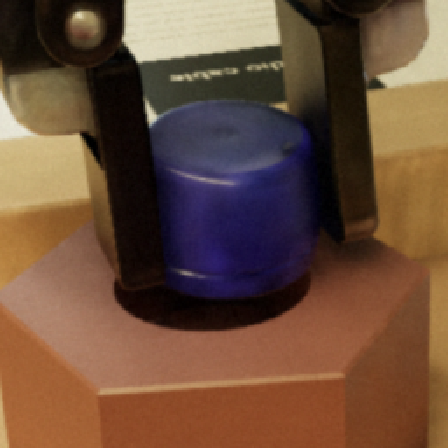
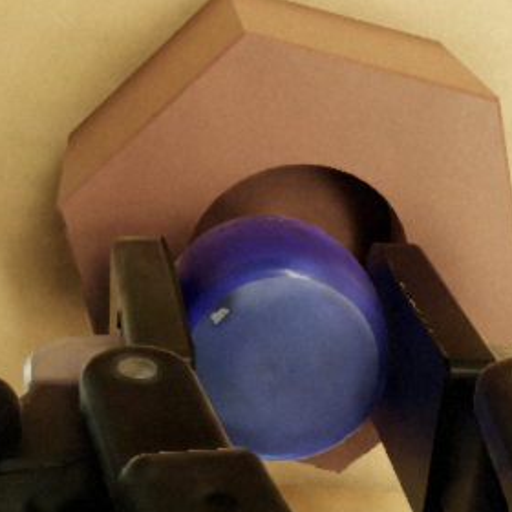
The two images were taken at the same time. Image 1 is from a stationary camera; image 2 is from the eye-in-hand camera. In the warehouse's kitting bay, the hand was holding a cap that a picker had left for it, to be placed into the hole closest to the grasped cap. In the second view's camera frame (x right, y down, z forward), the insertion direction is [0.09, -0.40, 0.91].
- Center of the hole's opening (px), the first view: [212, 281]
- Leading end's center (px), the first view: [228, 251]
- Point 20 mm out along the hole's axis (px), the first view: [206, 168]
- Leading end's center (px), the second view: [261, 310]
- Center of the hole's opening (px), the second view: [295, 269]
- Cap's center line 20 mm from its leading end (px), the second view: [278, 362]
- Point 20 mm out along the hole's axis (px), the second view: [314, 330]
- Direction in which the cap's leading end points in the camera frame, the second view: [0.08, -0.31, 0.95]
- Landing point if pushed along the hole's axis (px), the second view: [260, 305]
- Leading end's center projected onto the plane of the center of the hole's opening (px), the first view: [229, 261]

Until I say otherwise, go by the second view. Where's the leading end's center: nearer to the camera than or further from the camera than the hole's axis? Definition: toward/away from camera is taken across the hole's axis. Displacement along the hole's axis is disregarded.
Further

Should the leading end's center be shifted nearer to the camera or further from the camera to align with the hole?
Nearer

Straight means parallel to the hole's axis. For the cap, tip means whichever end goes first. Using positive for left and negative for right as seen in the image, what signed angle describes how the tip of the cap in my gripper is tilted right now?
2.1°

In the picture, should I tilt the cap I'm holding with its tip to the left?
No

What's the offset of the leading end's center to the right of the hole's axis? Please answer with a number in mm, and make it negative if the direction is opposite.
-6.2

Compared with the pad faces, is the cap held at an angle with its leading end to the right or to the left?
Right

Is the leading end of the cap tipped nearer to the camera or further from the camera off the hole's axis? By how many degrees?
Further, 4.7°

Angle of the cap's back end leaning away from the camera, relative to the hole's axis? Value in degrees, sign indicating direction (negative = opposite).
-4.7

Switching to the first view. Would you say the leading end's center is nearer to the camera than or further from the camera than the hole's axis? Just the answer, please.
Further

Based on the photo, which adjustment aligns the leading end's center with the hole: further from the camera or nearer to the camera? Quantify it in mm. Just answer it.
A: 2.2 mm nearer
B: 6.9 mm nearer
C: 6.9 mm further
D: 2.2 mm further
B
